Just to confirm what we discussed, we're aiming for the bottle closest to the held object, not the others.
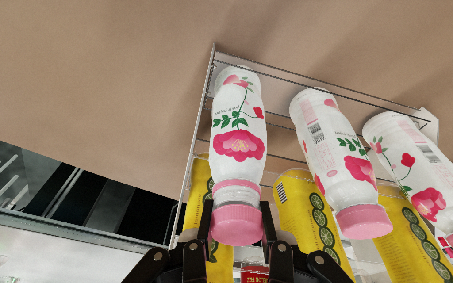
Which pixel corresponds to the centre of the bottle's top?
(236, 210)
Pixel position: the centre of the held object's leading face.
(236, 219)
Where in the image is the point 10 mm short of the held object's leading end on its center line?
(237, 232)
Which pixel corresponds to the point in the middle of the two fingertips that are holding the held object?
(236, 207)
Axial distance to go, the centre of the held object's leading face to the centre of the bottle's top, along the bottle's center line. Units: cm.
0.70 cm
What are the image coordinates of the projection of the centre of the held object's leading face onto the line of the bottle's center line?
(236, 219)
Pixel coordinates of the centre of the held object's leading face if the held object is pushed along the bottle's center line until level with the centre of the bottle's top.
(236, 210)
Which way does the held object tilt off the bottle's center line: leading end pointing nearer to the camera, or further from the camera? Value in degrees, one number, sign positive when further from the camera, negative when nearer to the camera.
6
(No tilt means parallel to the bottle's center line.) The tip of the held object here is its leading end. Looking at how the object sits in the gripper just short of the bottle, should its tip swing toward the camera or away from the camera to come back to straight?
Its tip should swing 6° toward the camera.
